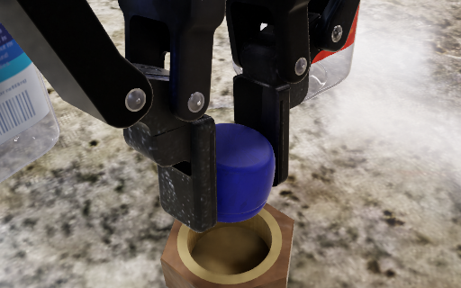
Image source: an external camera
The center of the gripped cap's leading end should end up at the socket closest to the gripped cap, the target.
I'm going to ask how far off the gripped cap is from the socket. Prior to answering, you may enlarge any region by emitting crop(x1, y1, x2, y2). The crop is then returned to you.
crop(140, 58, 370, 288)
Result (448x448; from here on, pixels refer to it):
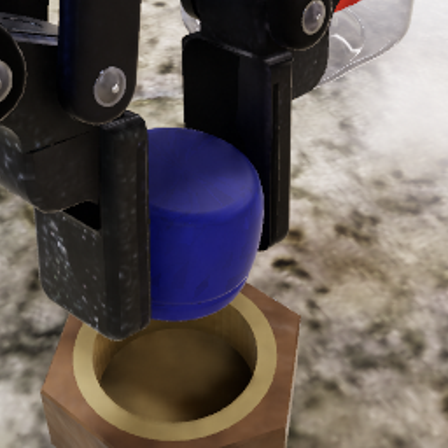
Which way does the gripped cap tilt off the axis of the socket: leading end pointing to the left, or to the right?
left
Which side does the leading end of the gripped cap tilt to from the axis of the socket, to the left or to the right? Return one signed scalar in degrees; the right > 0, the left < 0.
-10
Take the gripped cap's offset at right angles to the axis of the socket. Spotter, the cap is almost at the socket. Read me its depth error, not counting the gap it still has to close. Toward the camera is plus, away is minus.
-1.3 mm
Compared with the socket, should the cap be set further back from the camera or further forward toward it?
Further forward
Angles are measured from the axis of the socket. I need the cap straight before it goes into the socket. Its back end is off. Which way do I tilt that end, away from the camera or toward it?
Toward the camera.
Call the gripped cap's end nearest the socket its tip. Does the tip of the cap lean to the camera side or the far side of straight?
It leans to the camera side, by 4°.
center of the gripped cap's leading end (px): (163, 264)
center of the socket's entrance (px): (174, 350)
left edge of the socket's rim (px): (91, 356)
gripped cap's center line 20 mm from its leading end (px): (178, 179)
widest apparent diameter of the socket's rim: 165 px
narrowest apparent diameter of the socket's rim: 134 px
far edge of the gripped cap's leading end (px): (159, 210)
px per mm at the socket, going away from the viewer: 4.1
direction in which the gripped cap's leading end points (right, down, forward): [-0.13, 0.79, 0.60]
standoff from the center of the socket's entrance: 24.0 mm
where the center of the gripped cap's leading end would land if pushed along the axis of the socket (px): (168, 345)
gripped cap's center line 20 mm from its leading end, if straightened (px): (158, 183)
